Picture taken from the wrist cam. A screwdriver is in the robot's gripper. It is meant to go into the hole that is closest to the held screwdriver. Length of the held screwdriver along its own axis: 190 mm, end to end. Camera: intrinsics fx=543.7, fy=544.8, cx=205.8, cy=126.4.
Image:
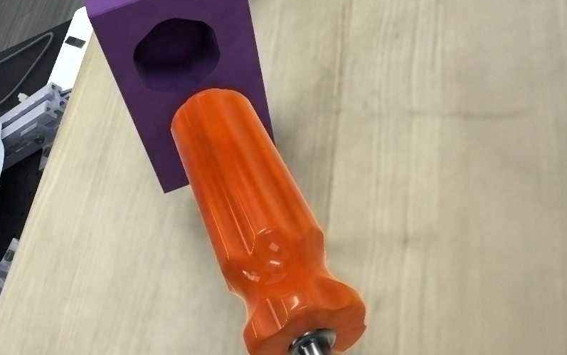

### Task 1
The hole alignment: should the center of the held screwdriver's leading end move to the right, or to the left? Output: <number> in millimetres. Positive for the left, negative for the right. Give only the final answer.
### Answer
1.5
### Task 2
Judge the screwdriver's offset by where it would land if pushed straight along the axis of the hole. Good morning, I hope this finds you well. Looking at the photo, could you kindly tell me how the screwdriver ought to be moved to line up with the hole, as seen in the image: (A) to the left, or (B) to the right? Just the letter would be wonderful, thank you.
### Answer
A
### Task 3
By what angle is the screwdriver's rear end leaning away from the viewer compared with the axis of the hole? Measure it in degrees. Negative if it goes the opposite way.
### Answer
-1
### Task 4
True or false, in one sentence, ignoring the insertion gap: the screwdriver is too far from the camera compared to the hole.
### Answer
True, it is too far from the camera.
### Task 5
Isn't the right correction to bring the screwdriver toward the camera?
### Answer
Yes
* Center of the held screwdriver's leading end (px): [209, 117]
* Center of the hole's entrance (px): [177, 57]
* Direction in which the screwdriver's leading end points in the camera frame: [-0.27, -0.62, 0.74]
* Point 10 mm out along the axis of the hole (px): [184, 72]
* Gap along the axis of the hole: 24.4 mm
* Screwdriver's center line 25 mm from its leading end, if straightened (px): [231, 166]
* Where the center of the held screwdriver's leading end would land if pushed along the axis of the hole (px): [191, 77]
